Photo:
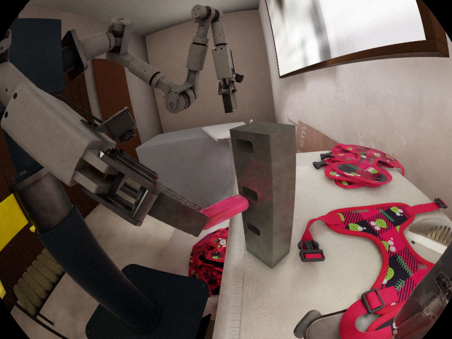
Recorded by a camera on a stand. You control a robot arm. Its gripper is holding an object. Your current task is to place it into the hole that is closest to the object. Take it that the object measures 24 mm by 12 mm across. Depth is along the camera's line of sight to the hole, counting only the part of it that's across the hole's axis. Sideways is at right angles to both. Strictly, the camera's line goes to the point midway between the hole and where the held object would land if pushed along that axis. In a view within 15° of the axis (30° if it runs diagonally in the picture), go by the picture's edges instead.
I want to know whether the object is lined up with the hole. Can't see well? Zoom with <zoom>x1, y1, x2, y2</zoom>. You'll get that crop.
<zoom>170, 150, 270, 250</zoom>
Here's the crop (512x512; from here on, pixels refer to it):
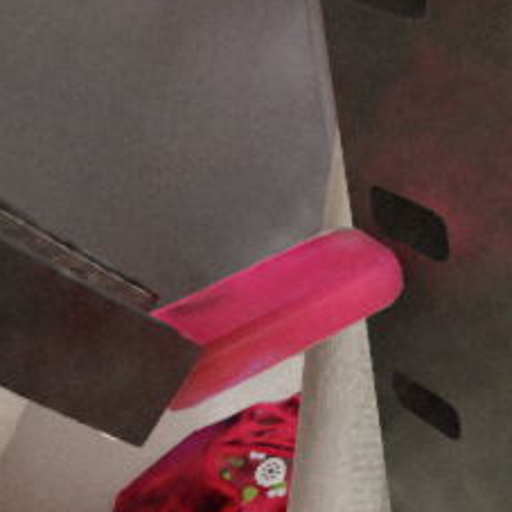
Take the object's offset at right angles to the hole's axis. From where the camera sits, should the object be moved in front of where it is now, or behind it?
in front
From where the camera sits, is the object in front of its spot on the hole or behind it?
behind
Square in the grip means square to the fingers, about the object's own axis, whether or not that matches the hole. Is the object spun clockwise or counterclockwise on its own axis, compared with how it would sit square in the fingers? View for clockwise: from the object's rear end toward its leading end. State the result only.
clockwise
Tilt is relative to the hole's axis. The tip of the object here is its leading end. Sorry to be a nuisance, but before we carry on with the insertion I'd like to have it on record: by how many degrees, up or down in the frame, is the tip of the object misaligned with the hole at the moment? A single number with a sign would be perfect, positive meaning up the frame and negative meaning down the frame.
-4°
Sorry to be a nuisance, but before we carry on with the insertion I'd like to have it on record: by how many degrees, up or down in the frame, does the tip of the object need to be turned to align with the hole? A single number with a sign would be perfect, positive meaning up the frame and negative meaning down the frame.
+4°
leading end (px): [380, 255]
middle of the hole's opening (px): [407, 223]
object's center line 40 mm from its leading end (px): [229, 331]
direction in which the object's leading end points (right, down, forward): [0.84, -0.33, 0.43]
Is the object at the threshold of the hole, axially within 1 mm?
no
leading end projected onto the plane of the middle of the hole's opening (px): [395, 245]
